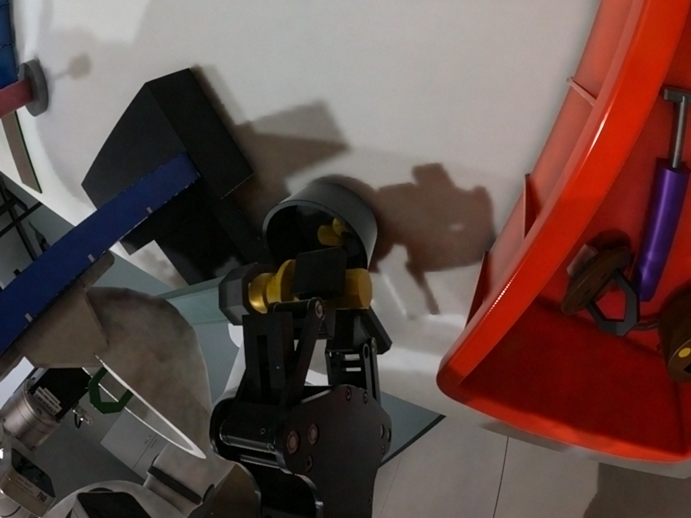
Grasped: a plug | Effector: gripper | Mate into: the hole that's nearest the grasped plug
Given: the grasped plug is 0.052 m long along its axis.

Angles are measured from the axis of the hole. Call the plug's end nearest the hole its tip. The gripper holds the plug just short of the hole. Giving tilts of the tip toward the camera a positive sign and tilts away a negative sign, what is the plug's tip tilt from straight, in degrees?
+12°

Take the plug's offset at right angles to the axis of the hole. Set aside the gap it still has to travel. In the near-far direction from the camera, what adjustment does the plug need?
Move it farther from the camera.

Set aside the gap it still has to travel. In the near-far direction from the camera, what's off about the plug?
It's too near the camera.

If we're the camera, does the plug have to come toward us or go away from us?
away from us

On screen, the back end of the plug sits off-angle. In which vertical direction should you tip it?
Up

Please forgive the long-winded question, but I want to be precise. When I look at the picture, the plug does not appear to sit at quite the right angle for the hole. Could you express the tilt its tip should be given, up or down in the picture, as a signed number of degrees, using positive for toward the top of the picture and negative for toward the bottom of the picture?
-6°
